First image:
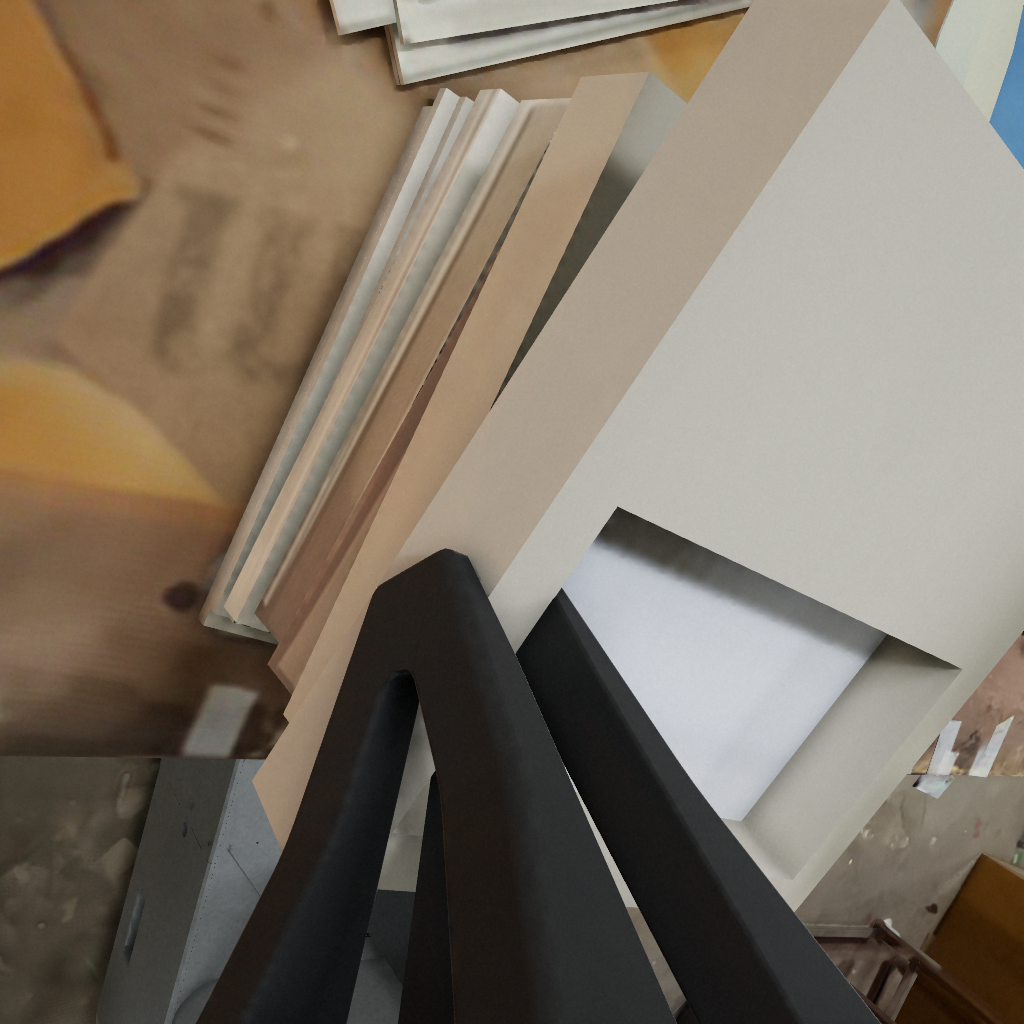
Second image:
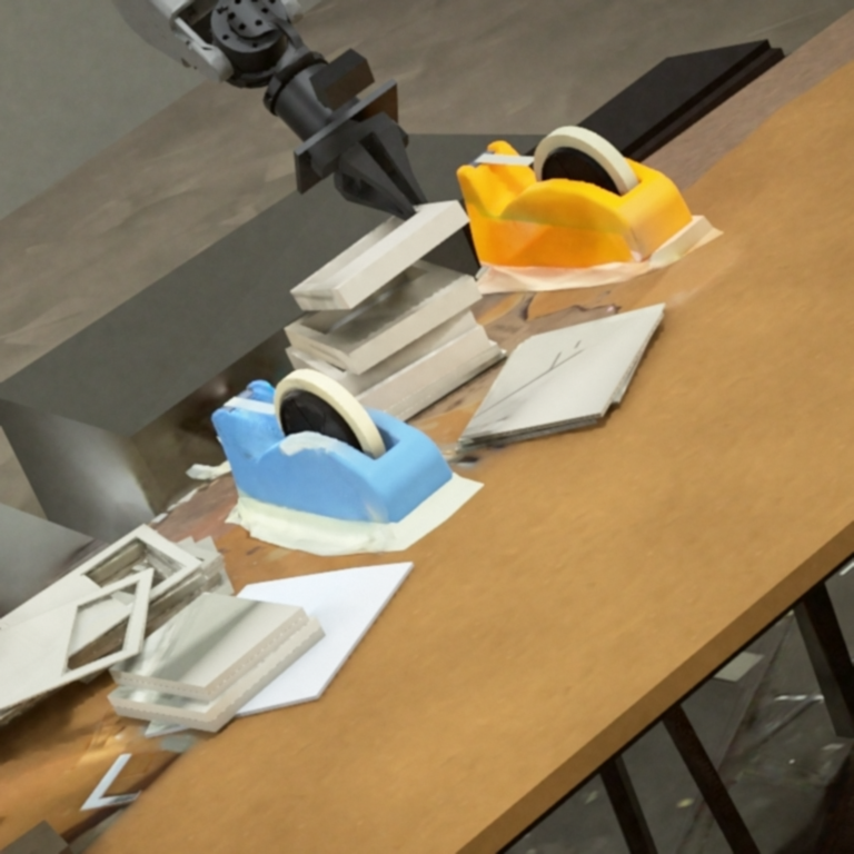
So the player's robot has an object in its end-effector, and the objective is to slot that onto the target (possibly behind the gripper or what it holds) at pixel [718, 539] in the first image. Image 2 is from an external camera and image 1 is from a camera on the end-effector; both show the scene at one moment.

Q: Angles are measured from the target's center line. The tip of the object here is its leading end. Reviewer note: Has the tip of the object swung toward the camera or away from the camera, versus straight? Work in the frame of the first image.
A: The tip has swung 5° toward the camera.

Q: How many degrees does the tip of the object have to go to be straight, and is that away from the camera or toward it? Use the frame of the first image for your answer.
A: 5°, away from the camera

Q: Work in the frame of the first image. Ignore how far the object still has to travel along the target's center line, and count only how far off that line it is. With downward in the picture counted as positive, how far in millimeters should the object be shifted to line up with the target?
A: +1.4 mm

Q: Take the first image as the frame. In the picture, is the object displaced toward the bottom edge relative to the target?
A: No

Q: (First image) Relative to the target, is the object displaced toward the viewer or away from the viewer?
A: Toward the viewer

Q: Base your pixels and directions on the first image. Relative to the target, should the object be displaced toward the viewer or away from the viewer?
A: Away from the viewer

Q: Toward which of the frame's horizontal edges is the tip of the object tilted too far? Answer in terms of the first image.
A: Toward the top edge
